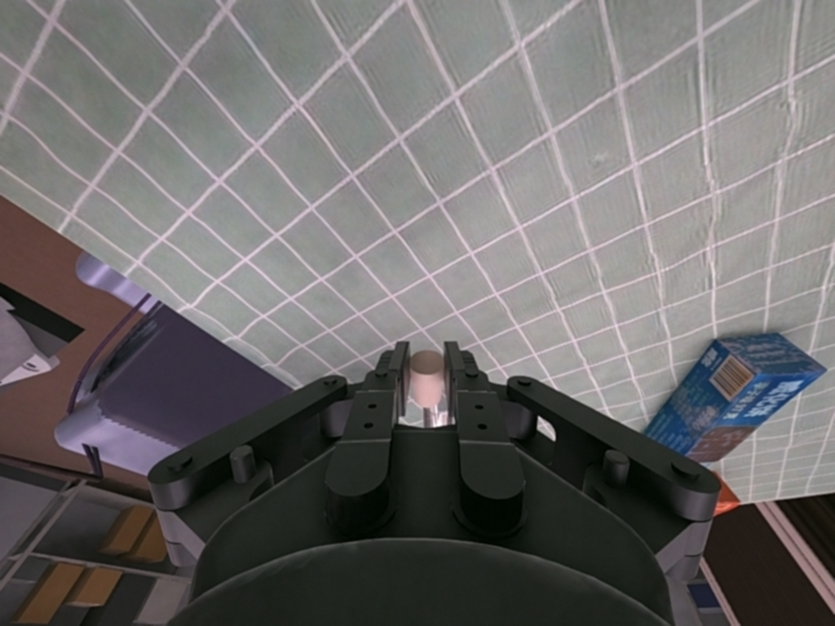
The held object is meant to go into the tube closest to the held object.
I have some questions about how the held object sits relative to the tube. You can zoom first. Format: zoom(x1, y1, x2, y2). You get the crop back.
zoom(390, 340, 490, 440)
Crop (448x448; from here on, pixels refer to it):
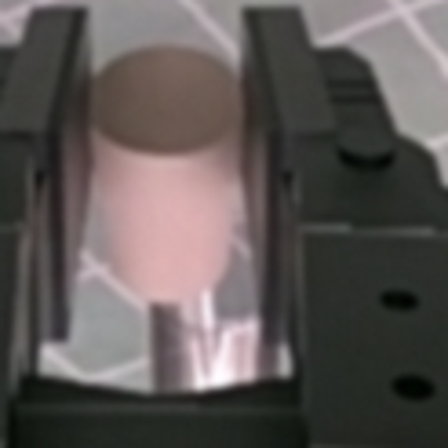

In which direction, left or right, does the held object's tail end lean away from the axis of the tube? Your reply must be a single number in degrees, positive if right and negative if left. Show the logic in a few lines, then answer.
Leading end at (168, 256)
20 mm back along its center line: (166, 144)
If it were straight, that would be at (166, 161)
The difference has a component of 0.8 px left
At about 8.43 px/mm, that's 0.8 / 8.43 = 0.1 mm
Its tail end leans asin(0.1 / 20) = 0° that way
Final answer: 0

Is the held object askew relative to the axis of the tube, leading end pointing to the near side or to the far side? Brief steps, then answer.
If it were straight, the held object would be seen about 33° from end-on
It's seen about 40° from end-on
Its tail end leans 40 - 33 = 7° to the far side, so its leading end points to the near side
Final answer: near side

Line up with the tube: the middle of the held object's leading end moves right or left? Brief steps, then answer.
Leading end at (168, 256), tube at (219, 259)
Gap along the axis ≈ 1.7 mm
Pushed straight in, it lands at (168, 263)
Its miss has a component of 51.3 px left
Scale that way ≈ 7.78 px/mm
Offset = 51.3 / 7.78 = 6.6 mm
Final answer: right

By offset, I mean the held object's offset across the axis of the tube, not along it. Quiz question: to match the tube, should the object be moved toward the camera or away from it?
Away from it

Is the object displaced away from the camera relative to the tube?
No
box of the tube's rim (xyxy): [153, 203, 286, 319]
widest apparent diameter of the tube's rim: 133 px
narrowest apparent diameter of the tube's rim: 115 px
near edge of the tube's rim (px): (219, 319)
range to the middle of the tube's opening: 18.2 cm
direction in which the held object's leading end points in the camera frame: [0.03, 0.83, 0.56]
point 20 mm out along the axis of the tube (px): (222, 164)
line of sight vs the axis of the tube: 33°
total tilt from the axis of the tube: 7°
